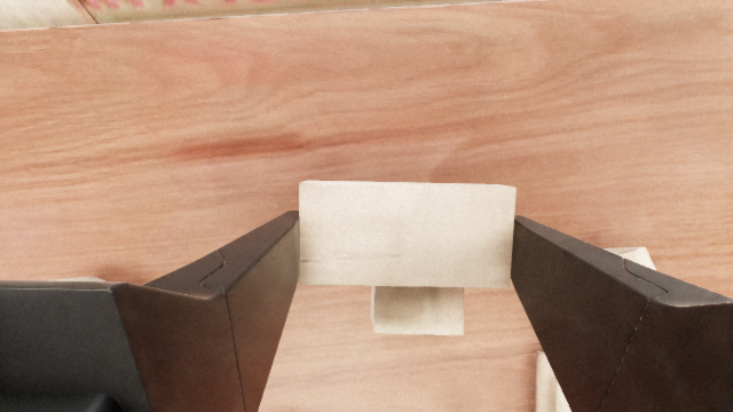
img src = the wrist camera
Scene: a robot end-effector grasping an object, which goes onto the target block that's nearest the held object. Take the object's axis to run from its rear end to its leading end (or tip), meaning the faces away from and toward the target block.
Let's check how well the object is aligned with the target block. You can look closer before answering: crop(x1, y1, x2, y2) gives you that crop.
crop(230, 40, 560, 370)
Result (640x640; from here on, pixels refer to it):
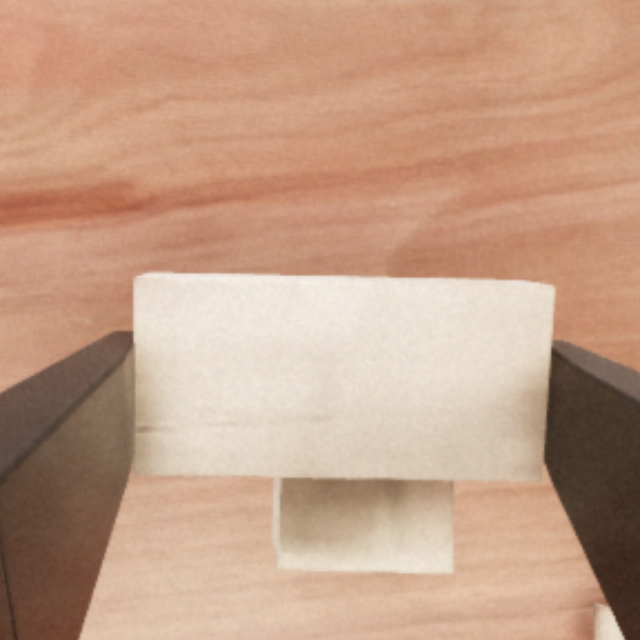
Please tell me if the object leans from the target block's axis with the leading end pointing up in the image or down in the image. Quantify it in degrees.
Up, 13.7°
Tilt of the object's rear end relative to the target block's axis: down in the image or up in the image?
Down
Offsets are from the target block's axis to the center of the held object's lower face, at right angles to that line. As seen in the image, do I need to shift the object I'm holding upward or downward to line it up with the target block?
downward
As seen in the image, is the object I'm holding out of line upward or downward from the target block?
upward
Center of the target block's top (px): (367, 483)
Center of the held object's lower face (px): (332, 365)
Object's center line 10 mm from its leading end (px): (339, 376)
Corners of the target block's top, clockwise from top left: (279, 393), (454, 396), (457, 576), (276, 573)
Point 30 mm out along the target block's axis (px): (405, 507)
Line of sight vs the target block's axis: 10.9°
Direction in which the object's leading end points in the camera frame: [-0.01, -0.12, 0.99]
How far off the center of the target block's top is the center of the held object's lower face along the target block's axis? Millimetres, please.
Can't tell exactly from nearly end-on: about 0 to 13 mm. A side view would help.
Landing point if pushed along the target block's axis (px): (328, 367)
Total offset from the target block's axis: 20.7 mm
